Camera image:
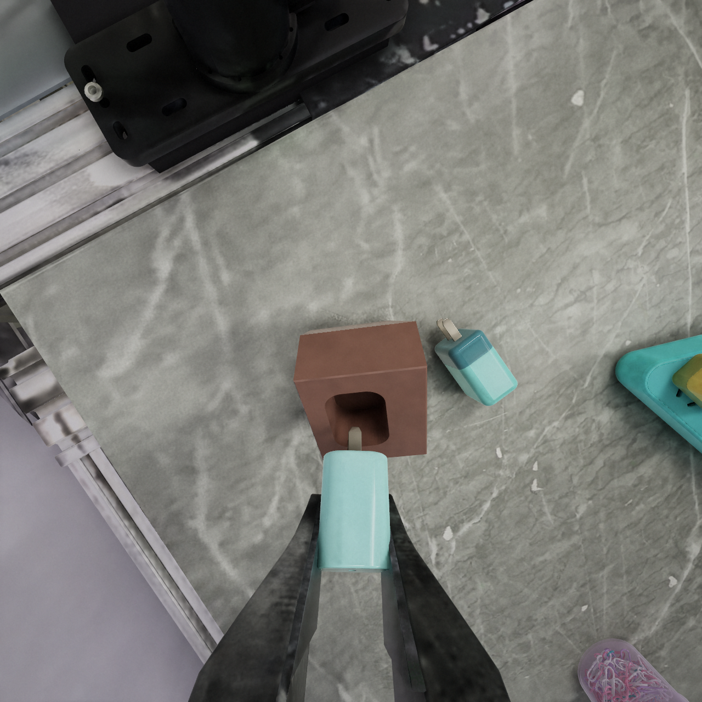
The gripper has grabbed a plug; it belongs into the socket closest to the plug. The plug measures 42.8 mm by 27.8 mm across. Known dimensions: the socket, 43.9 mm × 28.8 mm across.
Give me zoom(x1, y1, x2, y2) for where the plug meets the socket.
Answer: zoom(210, 340, 490, 620)
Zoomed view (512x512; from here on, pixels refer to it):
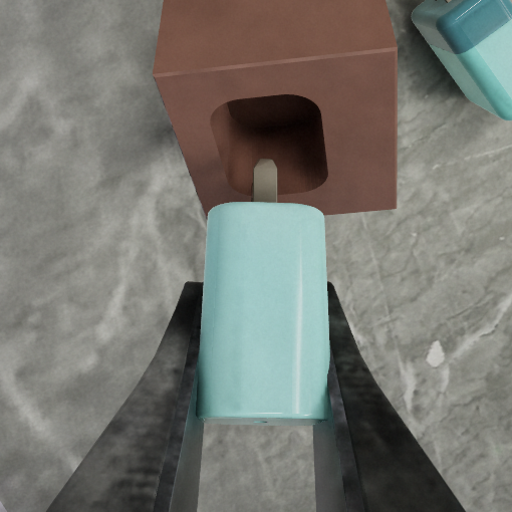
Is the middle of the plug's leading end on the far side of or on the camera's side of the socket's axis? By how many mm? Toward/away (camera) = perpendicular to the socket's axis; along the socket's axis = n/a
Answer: 2.5 mm to the far side
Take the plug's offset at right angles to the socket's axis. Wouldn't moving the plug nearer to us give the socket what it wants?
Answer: Yes
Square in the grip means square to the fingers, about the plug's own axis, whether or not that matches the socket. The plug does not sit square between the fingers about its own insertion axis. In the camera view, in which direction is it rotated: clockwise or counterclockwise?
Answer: Clockwise
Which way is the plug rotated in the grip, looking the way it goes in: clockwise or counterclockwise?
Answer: clockwise
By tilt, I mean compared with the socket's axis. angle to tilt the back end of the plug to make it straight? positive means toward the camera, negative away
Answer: +14°
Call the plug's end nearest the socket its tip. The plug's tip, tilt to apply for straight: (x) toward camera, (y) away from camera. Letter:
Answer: y
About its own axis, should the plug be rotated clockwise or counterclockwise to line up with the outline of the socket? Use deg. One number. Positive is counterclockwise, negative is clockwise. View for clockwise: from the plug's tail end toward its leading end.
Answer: 11
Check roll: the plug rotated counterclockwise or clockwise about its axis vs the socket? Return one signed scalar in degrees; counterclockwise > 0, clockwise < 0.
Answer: -11
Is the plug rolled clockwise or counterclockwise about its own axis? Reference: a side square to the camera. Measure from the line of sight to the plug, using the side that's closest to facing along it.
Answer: clockwise
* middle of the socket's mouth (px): (271, 149)
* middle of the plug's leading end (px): (264, 168)
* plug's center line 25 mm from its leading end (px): (262, 264)
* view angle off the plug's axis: 69°
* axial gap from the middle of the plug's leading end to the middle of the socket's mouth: 4.1 mm
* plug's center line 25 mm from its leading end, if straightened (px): (266, 255)
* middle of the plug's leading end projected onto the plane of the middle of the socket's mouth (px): (263, 155)
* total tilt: 14°
